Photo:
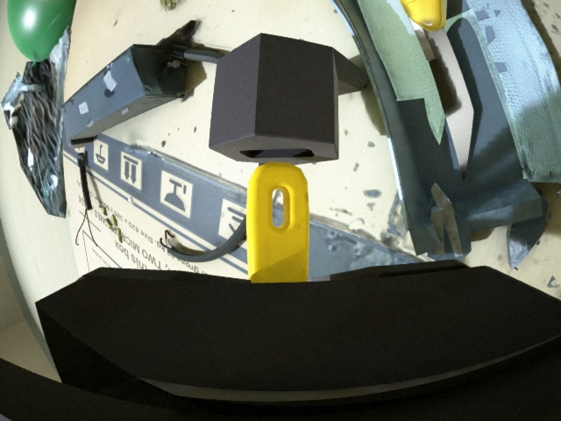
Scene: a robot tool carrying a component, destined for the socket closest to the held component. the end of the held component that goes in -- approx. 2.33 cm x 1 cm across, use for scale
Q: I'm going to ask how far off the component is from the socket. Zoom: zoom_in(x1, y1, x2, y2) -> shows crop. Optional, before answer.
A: zoom_in(180, 120, 340, 280)
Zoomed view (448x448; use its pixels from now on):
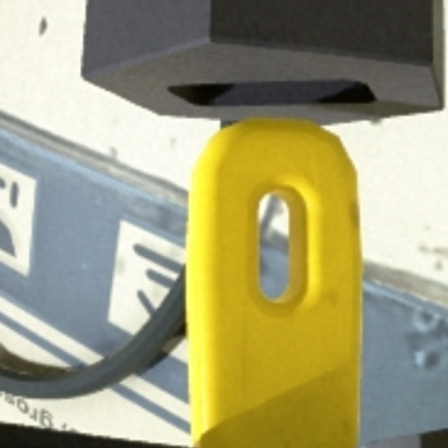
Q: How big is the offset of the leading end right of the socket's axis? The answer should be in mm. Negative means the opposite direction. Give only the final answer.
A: 0
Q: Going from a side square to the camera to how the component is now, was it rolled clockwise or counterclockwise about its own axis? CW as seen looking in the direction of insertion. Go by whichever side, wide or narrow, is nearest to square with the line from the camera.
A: Clockwise
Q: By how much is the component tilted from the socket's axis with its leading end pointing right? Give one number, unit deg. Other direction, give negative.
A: -2
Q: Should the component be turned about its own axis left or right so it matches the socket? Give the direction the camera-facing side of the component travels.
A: Left
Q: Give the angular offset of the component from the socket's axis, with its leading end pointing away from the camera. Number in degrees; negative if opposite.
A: 0
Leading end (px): (274, 121)
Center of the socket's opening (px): (272, 94)
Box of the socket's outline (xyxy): [158, 79, 380, 107]
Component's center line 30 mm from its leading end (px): (274, 336)
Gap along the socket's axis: 4 mm
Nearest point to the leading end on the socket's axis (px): (272, 121)
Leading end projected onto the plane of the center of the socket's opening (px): (275, 94)
